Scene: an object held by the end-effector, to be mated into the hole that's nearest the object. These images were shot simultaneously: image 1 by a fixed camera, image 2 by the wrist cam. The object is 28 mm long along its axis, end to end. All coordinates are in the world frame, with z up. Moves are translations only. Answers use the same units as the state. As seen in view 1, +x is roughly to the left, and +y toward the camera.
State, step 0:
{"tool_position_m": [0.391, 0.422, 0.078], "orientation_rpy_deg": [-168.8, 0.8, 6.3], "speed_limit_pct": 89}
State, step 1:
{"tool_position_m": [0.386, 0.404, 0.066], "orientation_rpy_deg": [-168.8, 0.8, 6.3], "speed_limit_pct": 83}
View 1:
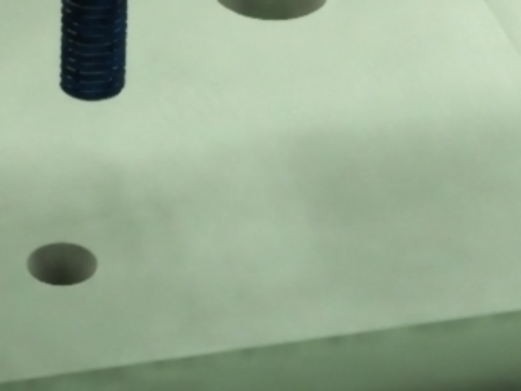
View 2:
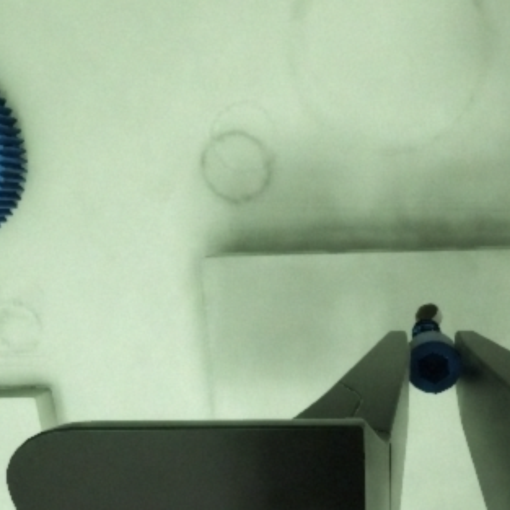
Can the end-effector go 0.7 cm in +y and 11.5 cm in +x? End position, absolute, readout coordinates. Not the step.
[0.501, 0.411, 0.066]

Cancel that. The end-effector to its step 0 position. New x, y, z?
[0.391, 0.422, 0.078]

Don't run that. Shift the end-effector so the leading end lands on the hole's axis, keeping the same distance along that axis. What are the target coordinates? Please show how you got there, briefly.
Now at [0.386, 0.404, 0.066]
Move by [0.004, -0.002, 0.000]
x: 0.386 + 0.004 = 0.390
y: 0.404 - 0.002 = 0.402
z: 0.066 + 0.000 = 0.066
Final answer: [0.390, 0.402, 0.066]
